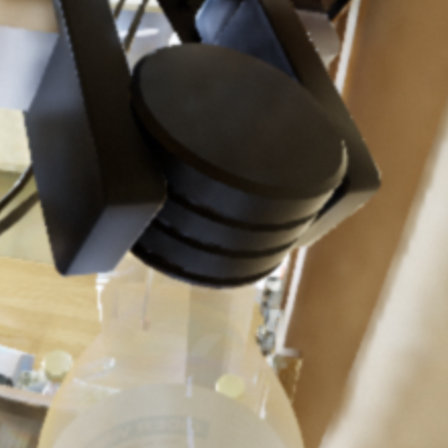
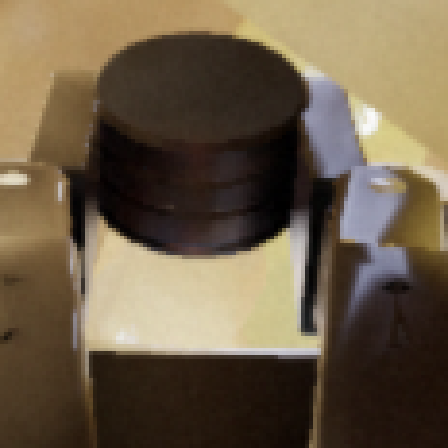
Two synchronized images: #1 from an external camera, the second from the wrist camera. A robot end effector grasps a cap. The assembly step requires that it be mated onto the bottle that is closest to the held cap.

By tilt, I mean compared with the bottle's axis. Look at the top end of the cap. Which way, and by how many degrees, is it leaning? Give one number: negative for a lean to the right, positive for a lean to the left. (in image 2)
+16°

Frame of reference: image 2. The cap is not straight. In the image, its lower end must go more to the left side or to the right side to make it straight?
left

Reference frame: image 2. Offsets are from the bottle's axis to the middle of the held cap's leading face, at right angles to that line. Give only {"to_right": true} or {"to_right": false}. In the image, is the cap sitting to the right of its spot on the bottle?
{"to_right": false}

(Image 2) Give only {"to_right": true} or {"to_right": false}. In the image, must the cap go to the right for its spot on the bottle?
{"to_right": true}

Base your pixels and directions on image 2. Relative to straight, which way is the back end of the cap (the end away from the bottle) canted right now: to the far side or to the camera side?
Far side

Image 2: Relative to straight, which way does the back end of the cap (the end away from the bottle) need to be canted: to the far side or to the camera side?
Camera side

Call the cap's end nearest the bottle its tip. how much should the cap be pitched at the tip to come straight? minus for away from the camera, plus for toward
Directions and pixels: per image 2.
-9°
